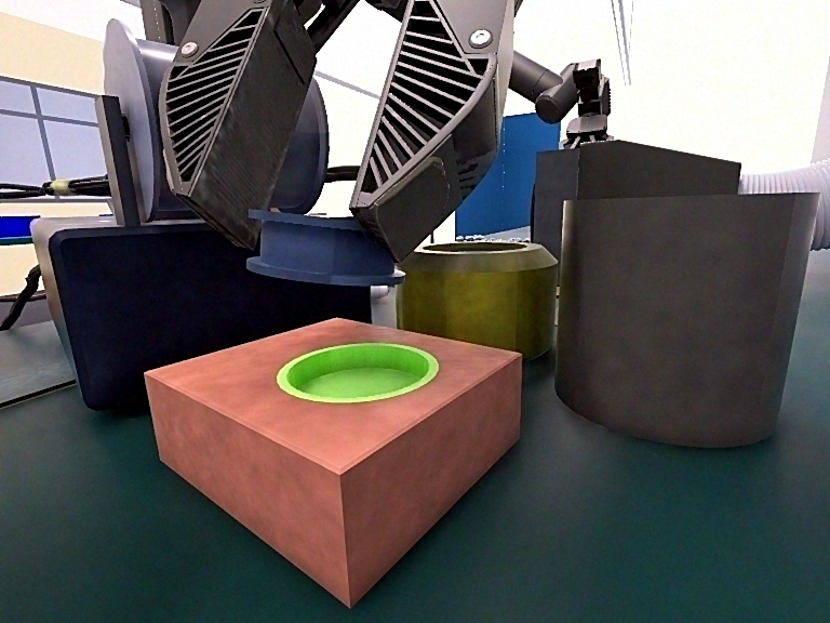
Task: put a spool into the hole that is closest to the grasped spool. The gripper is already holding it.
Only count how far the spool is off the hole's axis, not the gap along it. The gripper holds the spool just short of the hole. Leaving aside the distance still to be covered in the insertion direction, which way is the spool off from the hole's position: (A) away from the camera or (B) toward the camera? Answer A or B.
B

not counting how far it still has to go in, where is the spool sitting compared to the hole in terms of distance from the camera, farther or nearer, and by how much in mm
nearer, 10.3 mm

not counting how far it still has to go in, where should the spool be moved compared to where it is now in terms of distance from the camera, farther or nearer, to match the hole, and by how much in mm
farther, 10.3 mm

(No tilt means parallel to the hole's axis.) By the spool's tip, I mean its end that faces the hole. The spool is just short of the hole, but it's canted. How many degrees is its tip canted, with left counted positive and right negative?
+8°

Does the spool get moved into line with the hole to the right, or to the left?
right

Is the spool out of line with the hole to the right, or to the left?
left
